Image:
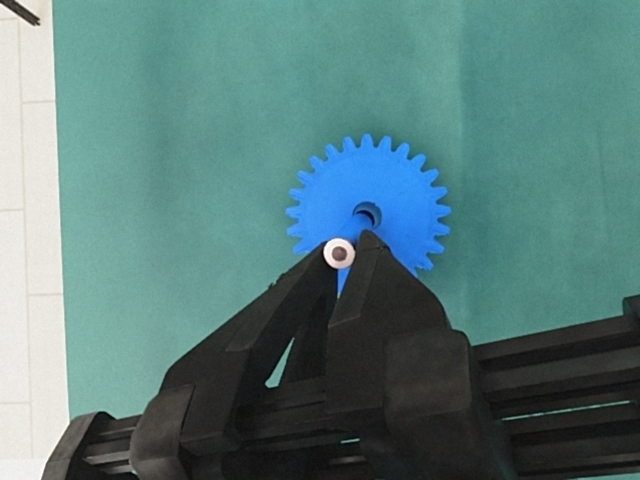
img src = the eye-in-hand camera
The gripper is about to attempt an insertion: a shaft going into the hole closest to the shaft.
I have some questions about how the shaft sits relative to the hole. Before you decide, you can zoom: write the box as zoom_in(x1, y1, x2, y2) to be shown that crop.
zoom_in(310, 170, 410, 270)
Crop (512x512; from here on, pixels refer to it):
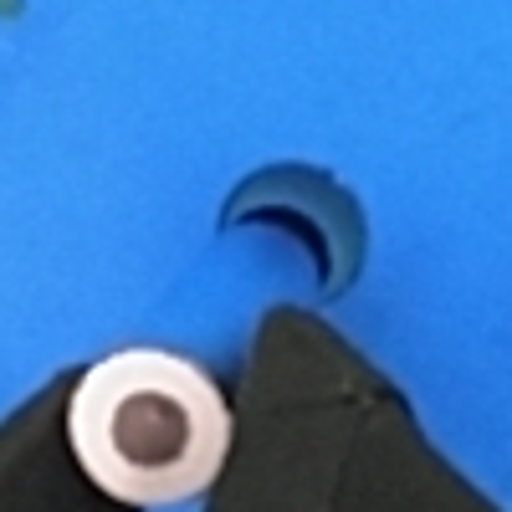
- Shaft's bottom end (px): (256, 284)
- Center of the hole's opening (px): (293, 235)
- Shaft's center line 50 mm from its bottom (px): (150, 429)
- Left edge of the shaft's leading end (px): (193, 282)
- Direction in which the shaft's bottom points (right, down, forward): [0.24, -0.24, 0.94]
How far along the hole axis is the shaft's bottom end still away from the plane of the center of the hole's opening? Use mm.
Hard to tell from nearly end-on: probably 0 to 12 mm. A side view would help.
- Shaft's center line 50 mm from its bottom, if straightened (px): (281, 252)
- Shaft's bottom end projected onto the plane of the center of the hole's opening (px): (254, 287)
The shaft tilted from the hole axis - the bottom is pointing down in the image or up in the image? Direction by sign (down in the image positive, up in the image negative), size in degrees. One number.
-14
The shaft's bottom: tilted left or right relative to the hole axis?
Right
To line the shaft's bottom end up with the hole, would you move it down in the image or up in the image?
Up
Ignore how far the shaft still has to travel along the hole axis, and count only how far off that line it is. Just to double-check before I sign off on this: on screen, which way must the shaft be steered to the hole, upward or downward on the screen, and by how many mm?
Upward, 4.9 mm
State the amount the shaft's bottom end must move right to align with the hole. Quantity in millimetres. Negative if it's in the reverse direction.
3.7
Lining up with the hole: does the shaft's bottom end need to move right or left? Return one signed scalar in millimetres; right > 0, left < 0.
3.7
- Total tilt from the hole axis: 18°
